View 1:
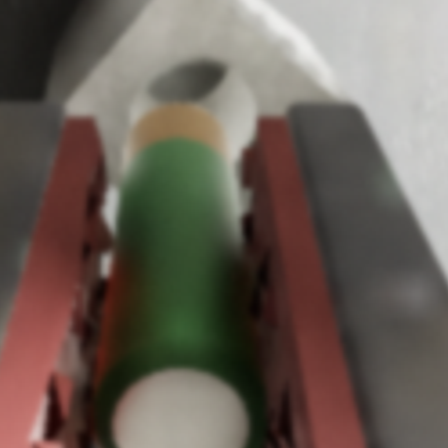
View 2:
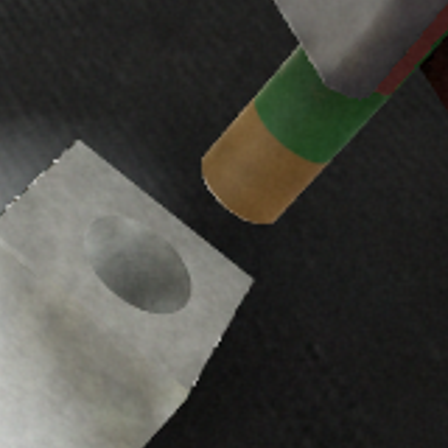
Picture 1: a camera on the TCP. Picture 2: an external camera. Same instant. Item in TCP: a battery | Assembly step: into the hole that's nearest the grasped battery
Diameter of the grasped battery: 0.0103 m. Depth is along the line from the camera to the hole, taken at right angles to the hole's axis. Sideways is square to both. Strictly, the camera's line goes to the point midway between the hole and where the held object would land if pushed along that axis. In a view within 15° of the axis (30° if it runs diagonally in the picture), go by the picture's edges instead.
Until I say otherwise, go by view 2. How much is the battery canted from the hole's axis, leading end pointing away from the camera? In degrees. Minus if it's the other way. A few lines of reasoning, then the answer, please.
If it were straight, the battery would be seen about 59° from end-on
It's seen about 61° from end-on
Its tail end leans 61 - 59 = 2° further from the camera, so its leading end points nearer to the camera
So: -2
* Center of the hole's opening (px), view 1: [193, 118]
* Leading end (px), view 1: [177, 147]
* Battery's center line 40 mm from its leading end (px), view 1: [180, 383]
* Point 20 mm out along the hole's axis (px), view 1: [209, 187]
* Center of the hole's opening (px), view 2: [138, 263]
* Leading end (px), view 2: [231, 196]
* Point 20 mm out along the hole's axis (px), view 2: [233, 143]
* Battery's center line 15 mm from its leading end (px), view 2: [316, 101]
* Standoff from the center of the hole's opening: 14.6 mm
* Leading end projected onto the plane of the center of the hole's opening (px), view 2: [162, 281]
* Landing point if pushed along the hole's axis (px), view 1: [169, 101]
